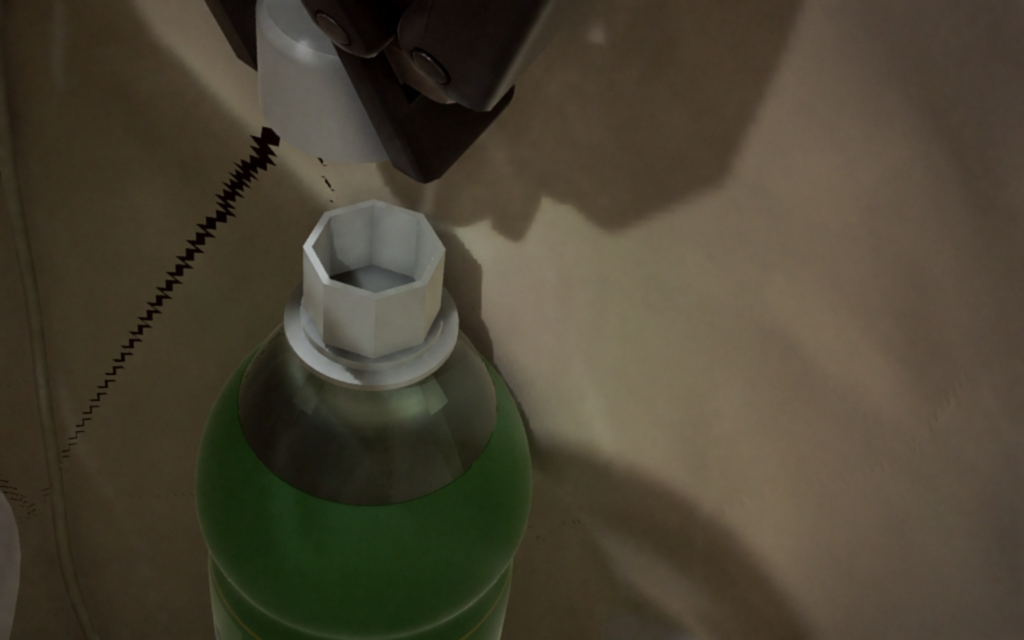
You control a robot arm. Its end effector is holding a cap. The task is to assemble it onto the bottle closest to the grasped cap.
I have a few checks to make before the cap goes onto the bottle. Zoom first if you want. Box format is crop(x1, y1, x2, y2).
crop(130, 0, 590, 460)
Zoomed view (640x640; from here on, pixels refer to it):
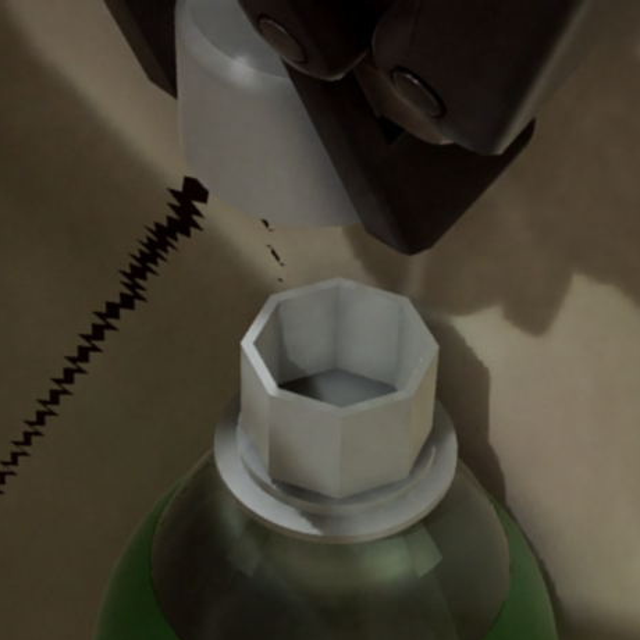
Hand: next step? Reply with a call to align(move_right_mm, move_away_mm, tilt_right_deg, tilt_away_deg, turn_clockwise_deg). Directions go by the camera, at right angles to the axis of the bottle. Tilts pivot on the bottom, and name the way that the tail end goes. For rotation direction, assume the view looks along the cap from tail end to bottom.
align(4.1, 1.6, 0, 2, 0)
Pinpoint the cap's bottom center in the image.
(314, 134)
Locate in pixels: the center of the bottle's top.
(341, 344)
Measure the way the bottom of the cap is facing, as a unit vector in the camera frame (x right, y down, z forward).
[-0.10, 0.65, 0.75]
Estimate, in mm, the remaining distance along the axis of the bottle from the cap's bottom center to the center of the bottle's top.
34.7 mm
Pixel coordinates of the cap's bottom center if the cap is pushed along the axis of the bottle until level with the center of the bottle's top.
(308, 351)
